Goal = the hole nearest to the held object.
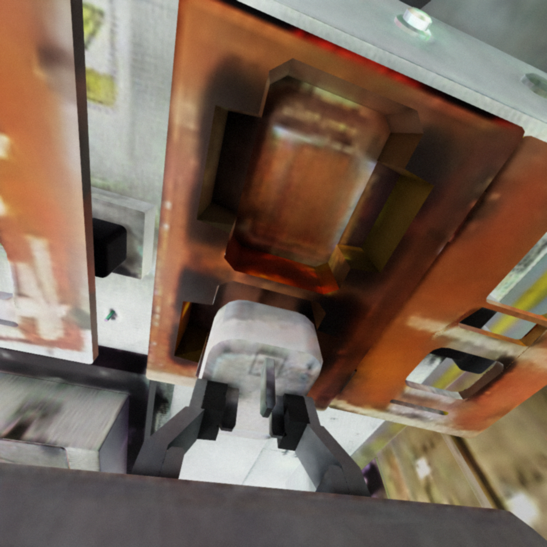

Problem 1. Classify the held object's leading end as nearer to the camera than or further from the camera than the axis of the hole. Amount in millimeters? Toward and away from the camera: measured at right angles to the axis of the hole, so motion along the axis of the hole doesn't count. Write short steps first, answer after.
Leading end at (253, 352), hole at (254, 347)
Gap along the axis ≈ 1.2 mm
Pushed straight in, it lands at (254, 351)
Its miss has a component of 4.0 px further from the camera
Scale that way ≈ 1.16 px/mm
Offset = 4.0 / 1.16 = 3.4 mm
Answer: further, 3.4 mm
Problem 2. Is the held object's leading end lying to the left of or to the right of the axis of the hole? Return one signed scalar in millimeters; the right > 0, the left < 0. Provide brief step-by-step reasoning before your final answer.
Leading end at (253, 352), hole at (254, 347)
Gap along the axis ≈ 1.2 mm
Pushed straight in, it lands at (254, 351)
Its miss has a component of 0.5 px to the left
Scale that way ≈ 1.64 px/mm
Offset = 0.5 / 1.64 = 0.3 mm
Answer: -0.3
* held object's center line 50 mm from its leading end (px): (248, 442)
